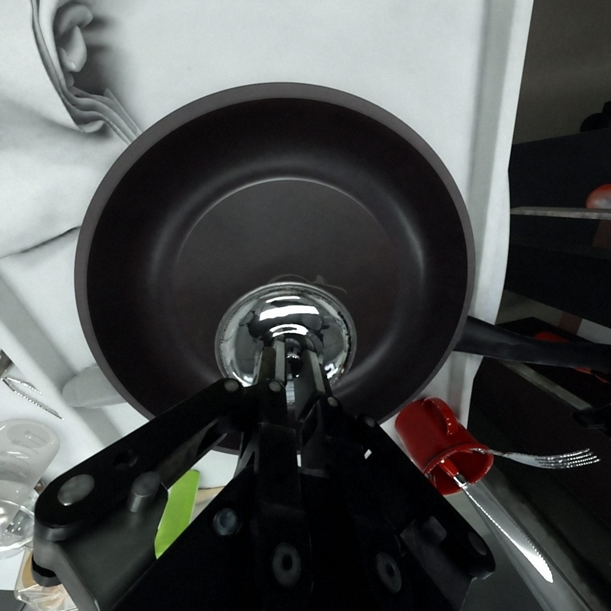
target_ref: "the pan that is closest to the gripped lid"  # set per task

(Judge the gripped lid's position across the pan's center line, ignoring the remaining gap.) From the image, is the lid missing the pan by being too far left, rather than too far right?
Yes

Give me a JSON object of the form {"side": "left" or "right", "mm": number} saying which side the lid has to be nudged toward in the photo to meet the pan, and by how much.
{"side": "right", "mm": 13.2}

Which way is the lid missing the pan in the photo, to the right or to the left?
It's missing it to the left.

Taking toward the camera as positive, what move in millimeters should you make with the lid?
-5.8 mm

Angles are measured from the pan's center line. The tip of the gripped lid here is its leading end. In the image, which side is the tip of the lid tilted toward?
Right

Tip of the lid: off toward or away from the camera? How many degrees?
Away, 4°
